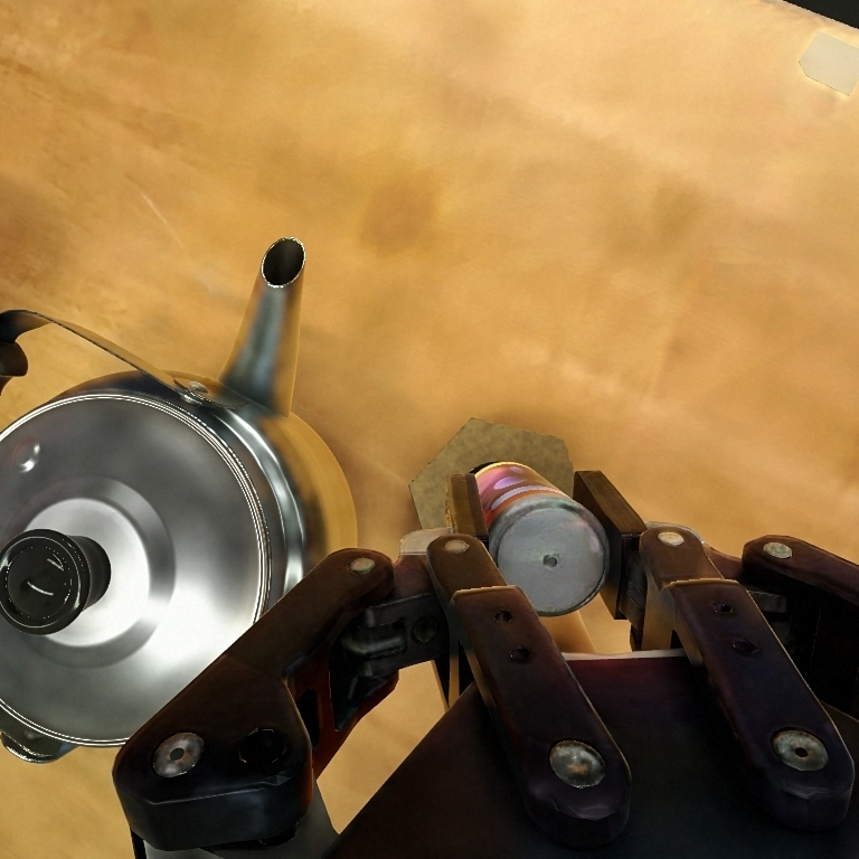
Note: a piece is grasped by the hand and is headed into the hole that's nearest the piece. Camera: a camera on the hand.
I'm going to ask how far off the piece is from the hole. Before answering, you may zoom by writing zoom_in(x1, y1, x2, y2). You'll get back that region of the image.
zoom_in(380, 390, 600, 610)
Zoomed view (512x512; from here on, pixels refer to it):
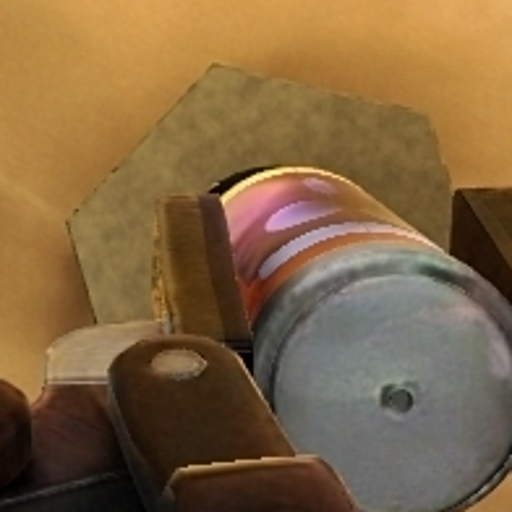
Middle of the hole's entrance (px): (276, 273)
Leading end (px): (294, 267)
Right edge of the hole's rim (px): (389, 274)
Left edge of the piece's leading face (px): (189, 269)
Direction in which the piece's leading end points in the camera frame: [-0.02, -0.11, 0.99]
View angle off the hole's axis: 4 degrees
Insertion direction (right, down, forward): [0.13, 0.05, 0.99]
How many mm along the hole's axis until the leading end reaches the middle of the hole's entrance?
Unclear from nearly end-on: roughly 1 to 23 mm. A look from the side would settle it.
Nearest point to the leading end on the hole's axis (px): (275, 279)
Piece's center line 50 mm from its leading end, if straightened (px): (291, 301)
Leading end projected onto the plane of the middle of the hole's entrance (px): (295, 262)
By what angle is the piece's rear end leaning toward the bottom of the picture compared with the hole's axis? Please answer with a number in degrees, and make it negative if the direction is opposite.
9
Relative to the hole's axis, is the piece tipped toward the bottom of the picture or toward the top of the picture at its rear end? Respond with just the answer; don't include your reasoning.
Down
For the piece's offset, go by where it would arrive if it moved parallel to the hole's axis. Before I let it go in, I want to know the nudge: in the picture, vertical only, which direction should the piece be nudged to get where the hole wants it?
Down
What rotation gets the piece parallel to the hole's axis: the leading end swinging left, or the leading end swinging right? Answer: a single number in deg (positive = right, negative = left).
8
